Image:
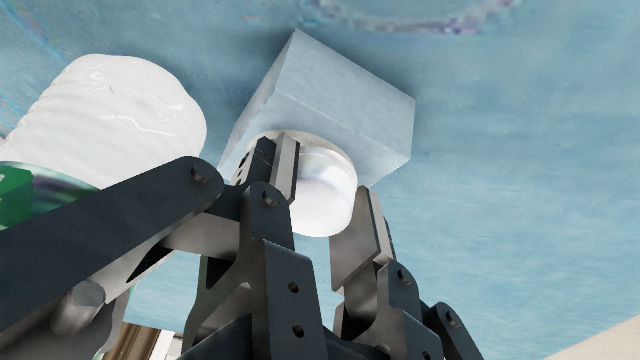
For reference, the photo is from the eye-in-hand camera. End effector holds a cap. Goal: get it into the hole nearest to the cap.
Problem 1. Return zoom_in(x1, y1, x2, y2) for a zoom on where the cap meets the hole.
zoom_in(170, 80, 430, 340)
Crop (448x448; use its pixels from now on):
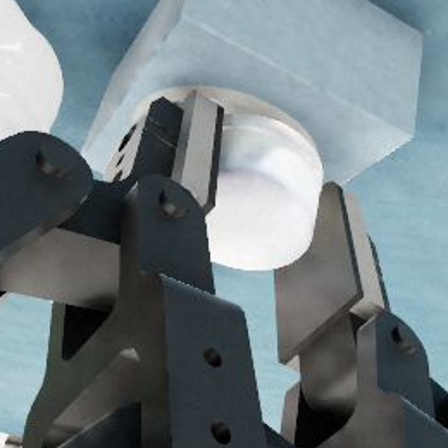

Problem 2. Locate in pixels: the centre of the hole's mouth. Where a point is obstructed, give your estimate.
(224, 148)

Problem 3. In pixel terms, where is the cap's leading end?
(255, 162)

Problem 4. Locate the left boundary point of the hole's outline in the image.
(148, 129)

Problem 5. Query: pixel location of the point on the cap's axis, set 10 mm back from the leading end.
(246, 195)

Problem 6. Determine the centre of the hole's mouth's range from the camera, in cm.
15.9 cm

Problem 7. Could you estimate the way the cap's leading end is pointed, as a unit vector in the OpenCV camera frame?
[0.18, -0.71, 0.69]

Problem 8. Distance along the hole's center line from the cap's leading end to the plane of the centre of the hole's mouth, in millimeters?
5 mm

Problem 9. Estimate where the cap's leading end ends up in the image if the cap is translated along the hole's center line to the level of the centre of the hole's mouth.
(259, 145)

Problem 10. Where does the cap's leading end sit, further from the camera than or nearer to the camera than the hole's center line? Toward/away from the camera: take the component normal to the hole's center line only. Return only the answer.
nearer

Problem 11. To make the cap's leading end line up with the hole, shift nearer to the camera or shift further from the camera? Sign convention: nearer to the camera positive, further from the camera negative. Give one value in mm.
-5

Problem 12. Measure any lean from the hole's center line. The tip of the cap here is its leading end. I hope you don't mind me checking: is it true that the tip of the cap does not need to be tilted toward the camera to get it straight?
No
